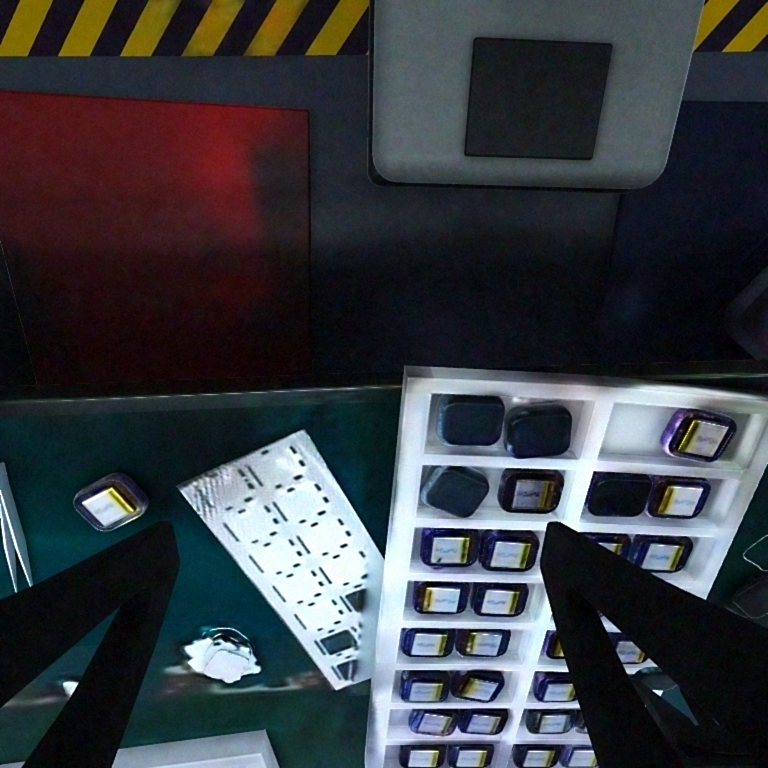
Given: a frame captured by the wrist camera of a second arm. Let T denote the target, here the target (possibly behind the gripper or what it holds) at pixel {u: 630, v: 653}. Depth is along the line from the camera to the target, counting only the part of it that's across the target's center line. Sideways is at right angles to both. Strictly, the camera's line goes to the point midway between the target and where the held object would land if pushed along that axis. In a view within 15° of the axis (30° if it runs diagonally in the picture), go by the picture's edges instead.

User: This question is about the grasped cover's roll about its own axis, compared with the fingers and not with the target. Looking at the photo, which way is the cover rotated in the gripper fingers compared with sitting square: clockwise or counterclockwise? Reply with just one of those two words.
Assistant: clockwise

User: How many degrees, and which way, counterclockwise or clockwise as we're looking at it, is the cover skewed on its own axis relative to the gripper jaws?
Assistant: 8 degrees clockwise

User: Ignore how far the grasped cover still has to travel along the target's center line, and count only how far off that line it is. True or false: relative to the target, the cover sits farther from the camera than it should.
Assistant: False

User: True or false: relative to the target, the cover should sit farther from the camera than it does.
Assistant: True

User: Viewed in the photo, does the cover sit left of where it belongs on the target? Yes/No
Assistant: No

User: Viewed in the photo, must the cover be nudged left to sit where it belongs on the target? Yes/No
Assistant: Yes

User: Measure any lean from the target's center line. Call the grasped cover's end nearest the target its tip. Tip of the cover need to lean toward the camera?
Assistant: No

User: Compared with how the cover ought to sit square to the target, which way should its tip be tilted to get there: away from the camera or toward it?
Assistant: Away from the camera

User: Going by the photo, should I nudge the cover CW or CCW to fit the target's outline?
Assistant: Nudge it 8° CCW.

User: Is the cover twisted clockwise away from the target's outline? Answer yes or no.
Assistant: Yes

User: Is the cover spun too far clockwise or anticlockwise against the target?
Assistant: clockwise

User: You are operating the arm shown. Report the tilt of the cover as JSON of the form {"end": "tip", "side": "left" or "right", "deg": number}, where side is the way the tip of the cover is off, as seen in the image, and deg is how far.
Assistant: {"end": "tip", "side": "right", "deg": 8}

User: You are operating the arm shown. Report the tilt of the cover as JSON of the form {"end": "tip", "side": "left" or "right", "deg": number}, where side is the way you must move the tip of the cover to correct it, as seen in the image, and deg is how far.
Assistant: {"end": "tip", "side": "left", "deg": 8}

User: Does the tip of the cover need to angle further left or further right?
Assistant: Further left
